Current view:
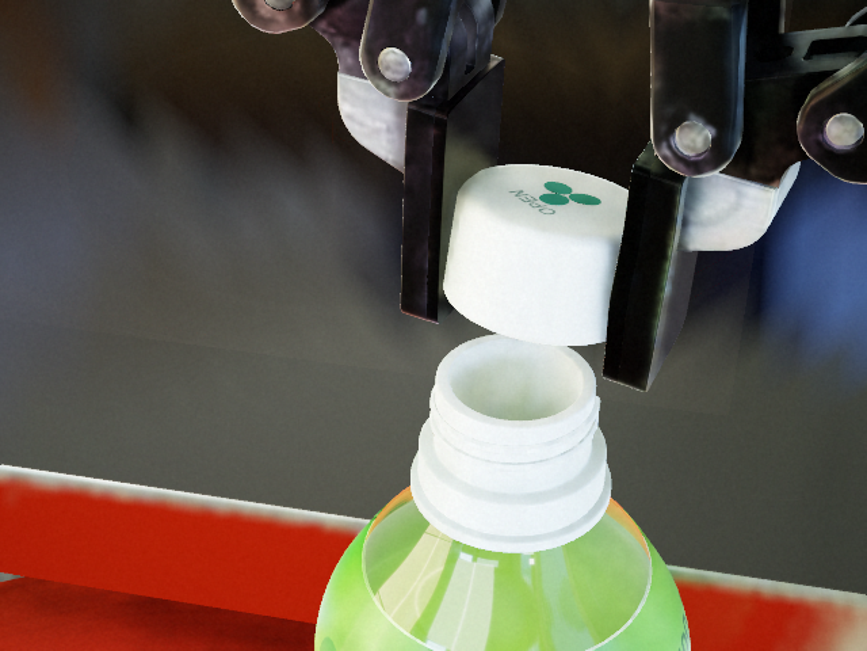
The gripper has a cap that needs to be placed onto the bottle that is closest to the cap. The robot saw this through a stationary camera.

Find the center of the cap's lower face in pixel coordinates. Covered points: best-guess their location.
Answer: (538, 303)
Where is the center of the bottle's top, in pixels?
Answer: (516, 378)
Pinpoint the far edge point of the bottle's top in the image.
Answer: (519, 332)
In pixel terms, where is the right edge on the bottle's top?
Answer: (597, 383)
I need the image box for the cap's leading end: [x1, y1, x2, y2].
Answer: [441, 261, 635, 349]
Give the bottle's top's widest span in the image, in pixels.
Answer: 161
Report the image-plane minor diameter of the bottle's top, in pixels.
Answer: 96
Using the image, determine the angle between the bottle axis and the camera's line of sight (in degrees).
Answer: 53
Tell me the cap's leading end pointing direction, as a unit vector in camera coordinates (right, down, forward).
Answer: [-0.14, 0.89, 0.44]
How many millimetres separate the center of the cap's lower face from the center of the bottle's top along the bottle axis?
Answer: 10.9 mm
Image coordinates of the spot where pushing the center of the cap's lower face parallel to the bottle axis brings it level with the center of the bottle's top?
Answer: (534, 360)
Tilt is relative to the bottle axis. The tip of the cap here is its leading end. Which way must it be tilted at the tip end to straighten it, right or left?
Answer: right
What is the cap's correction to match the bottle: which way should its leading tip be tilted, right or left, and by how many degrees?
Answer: Right, 7 degrees
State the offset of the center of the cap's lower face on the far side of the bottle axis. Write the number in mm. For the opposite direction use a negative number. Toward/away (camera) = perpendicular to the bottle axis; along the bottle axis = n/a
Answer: 5.0
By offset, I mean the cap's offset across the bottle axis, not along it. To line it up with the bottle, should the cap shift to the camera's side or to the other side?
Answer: the camera's side
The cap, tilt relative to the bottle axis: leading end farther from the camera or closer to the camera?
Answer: closer
